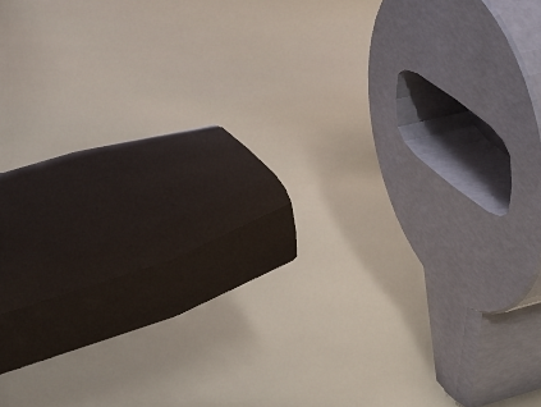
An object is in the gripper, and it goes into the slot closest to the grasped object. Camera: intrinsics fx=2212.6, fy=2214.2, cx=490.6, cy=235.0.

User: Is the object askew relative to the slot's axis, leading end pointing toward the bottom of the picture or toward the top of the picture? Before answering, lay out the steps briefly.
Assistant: Leading end at (255, 190)
30 mm back along its center line: (62, 253)
If it were straight, that would be at (58, 235)
The difference has a component of 18.0 px toward the bottom of the picture
At about 7.25 px/mm, that's 18.0 / 7.25 = 2.5 mm
Its rear end leans asin(2.5 / 30) = 5° that way, so its leading end points toward the top of the picture
Answer: up
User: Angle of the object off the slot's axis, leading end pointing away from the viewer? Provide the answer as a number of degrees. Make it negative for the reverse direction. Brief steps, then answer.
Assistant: Leading end at (255, 190)
30 mm back along its center line: (62, 253)
If it were straight, that would be at (58, 235)
The difference has a component of 1.3 px away from the viewer
At about 2.18 px/mm, that's 1.3 / 2.18 = 0.6 mm
Its rear end leans asin(0.6 / 30) = 1° that way, so its leading end points toward the viewer
Answer: -1
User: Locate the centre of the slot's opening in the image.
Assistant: (451, 140)
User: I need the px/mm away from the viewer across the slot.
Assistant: 3.1
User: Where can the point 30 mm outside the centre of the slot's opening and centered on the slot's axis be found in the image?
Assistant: (272, 182)
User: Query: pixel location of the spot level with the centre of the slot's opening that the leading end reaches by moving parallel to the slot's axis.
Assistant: (452, 144)
